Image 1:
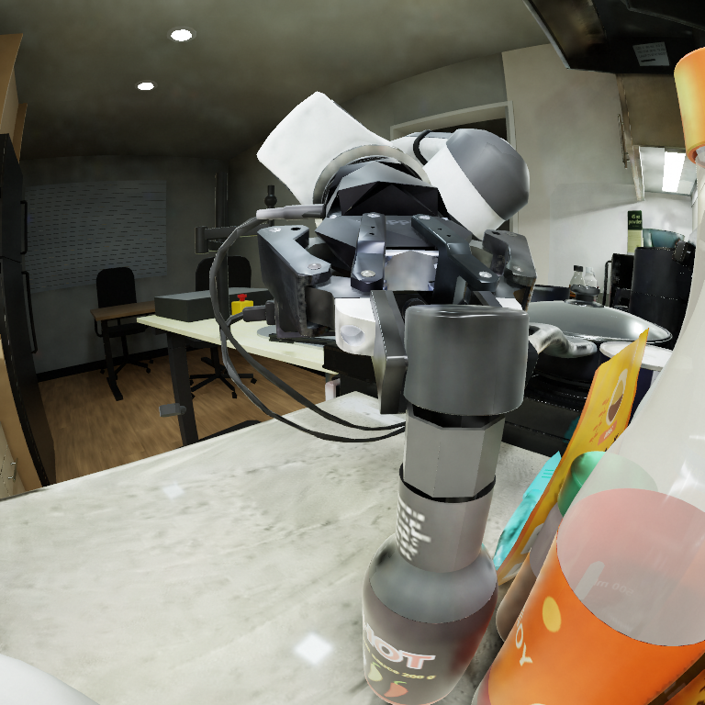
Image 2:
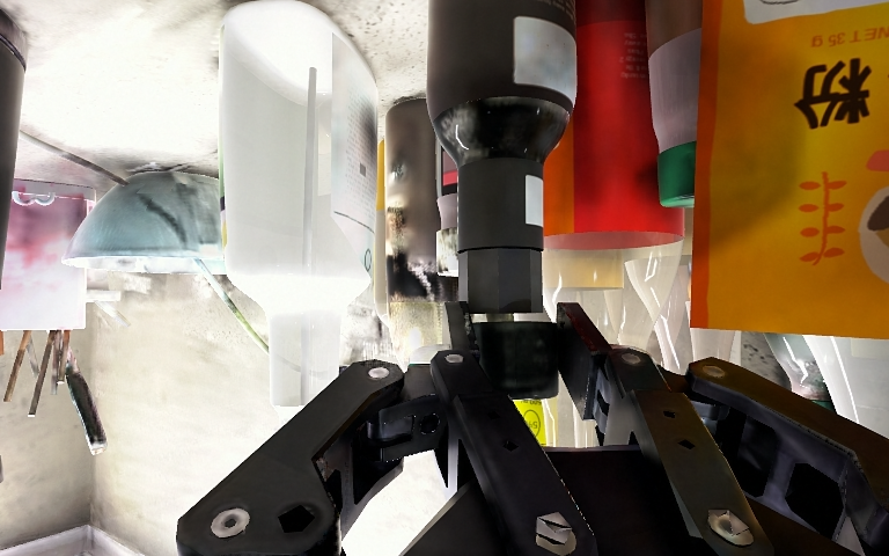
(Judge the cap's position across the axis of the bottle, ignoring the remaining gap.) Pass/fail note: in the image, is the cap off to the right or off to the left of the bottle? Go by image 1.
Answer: Off to the right
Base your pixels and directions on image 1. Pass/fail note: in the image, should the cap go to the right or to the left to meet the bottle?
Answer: To the left
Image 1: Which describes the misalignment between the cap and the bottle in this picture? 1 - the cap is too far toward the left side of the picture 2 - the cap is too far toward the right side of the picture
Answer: 2
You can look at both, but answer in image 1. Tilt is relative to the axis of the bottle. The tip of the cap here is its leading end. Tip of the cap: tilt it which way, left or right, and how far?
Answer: 2° to the left
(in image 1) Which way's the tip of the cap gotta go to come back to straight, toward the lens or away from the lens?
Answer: Away
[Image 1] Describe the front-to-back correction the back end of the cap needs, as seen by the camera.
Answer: Leaning toward the camera
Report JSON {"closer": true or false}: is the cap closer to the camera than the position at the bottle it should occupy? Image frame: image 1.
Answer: {"closer": false}
